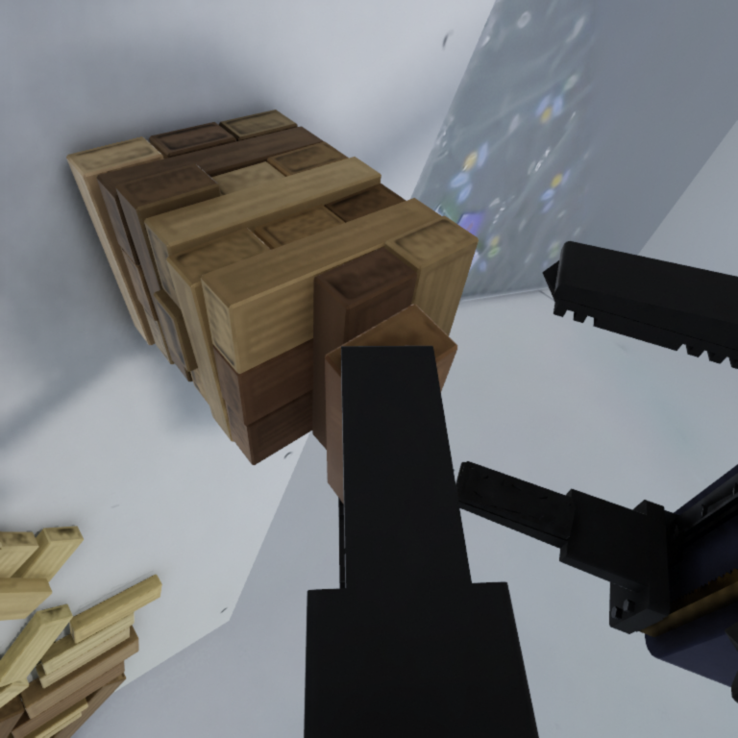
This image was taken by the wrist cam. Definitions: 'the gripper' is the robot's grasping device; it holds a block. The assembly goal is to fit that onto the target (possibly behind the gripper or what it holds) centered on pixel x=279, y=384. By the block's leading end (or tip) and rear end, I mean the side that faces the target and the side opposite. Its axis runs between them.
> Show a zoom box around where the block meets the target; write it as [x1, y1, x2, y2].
[170, 170, 510, 510]
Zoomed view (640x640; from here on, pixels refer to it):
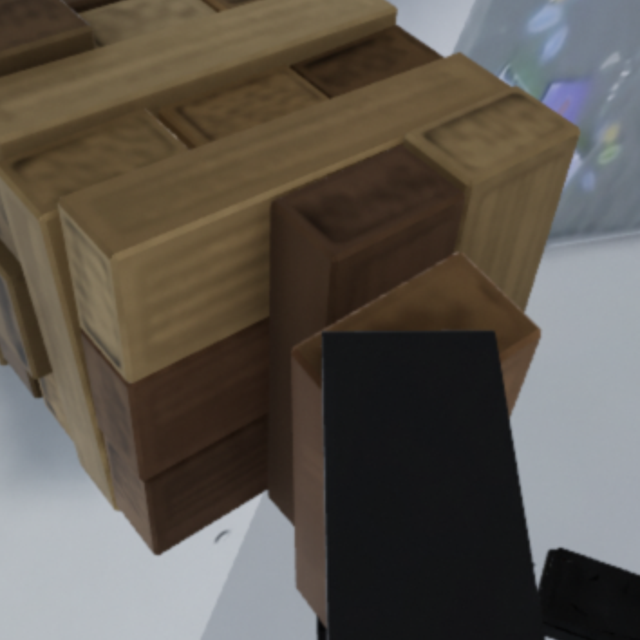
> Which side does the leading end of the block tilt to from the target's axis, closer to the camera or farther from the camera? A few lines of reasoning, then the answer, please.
Leading end at (360, 449)
10 mm back along its center line: (408, 506)
If it were straight, that would be at (411, 501)
The difference has a component of 1.9 px farther from the camera
At about 2.7 px/mm, that's 1.9 / 2.7 = 0.7 mm
Its rear end leans asin(0.7 / 10) = 4° that way, so its leading end points closer to the camera
=> closer
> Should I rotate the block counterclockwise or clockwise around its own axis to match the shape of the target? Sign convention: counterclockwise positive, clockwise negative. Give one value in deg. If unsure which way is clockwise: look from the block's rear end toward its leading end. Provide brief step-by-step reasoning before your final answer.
Across its leading end, its midline runs from (291, 494) to (425, 407)
Matched to the target, that would run from (291, 490) to (423, 412)
So it's rolled about 7° counterclockwise
=> -7
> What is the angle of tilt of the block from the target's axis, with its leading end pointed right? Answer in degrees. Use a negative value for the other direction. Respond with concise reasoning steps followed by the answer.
Leading end at (360, 449)
10 mm back along its center line: (408, 506)
If it were straight, that would be at (411, 501)
The difference has a component of 5.0 px left
At about 7.96 px/mm, that's 5.0 / 7.96 = 0.6 mm
Its rear end leans asin(0.6 / 10) = 3° that way, so its leading end points right
=> 3
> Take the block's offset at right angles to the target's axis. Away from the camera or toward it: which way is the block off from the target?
toward
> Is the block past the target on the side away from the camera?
No
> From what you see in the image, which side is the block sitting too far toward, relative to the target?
The right
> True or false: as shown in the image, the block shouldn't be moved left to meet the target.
False
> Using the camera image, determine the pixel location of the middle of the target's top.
(205, 403)
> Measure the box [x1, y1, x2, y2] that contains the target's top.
[127, 316, 270, 486]
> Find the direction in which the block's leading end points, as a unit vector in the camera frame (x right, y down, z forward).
[-0.61, -0.69, 0.39]
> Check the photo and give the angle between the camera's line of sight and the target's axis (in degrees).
57 degrees
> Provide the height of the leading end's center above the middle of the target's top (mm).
23.0 mm
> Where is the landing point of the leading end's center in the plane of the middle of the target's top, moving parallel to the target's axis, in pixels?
(257, 343)
